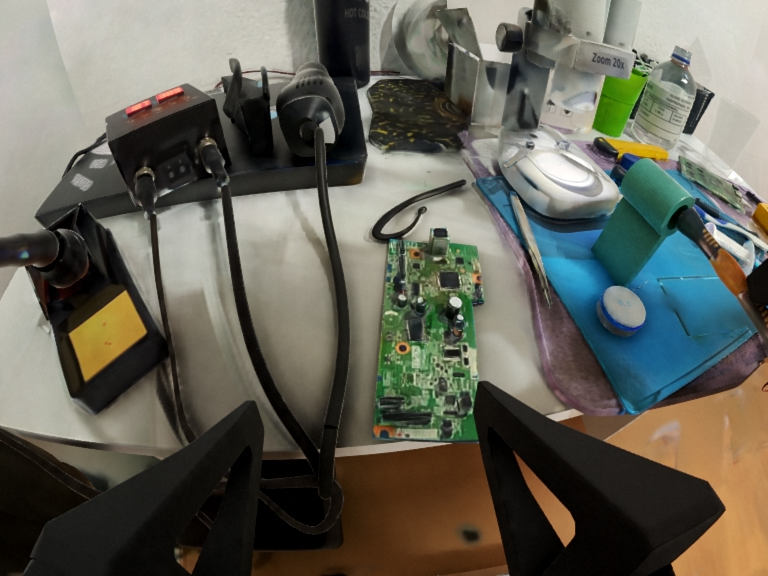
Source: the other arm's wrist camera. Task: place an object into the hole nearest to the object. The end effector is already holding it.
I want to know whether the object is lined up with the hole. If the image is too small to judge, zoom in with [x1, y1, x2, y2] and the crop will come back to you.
[628, 150, 768, 290]
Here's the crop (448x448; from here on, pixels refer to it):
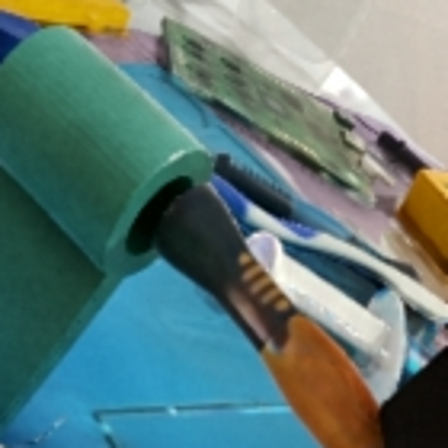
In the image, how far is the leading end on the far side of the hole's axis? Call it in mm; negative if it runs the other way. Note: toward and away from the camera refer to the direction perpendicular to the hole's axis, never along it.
-1.6
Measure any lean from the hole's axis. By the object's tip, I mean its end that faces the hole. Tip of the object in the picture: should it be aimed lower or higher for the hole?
lower
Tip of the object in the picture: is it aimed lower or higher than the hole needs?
higher
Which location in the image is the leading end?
(176, 211)
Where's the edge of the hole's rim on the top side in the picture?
(191, 178)
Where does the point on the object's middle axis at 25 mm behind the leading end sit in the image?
(255, 302)
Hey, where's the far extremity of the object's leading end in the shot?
(186, 221)
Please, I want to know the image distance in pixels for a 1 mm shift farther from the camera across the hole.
1.8
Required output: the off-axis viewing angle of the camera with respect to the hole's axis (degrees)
68
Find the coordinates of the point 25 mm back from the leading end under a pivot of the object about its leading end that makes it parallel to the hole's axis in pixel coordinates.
(257, 299)
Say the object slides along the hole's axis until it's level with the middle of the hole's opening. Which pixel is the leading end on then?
(168, 202)
